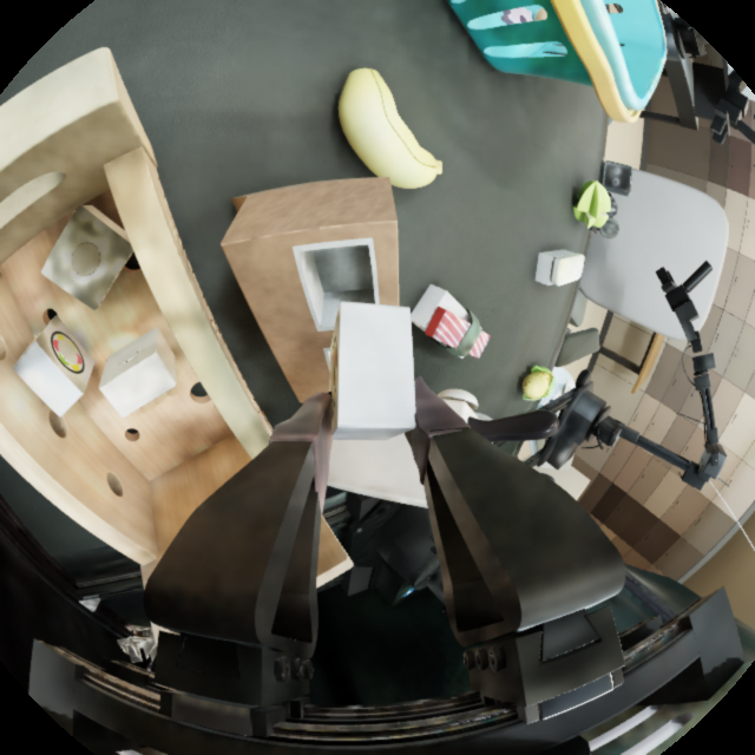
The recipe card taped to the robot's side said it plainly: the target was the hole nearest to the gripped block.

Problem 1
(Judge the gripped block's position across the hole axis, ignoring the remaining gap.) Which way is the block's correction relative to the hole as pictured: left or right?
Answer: Left
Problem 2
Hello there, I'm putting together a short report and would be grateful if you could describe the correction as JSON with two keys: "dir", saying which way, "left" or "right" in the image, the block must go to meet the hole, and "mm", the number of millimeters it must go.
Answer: {"dir": "left", "mm": 9.1}
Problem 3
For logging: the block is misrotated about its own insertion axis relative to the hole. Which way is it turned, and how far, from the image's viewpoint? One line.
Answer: clockwise 15 degrees
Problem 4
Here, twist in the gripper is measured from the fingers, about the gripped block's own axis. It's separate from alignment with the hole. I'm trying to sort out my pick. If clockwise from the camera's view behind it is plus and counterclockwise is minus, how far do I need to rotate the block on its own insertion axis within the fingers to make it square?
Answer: -10°
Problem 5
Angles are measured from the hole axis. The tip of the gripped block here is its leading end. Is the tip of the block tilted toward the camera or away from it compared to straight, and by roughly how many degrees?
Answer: Toward the camera, 16°
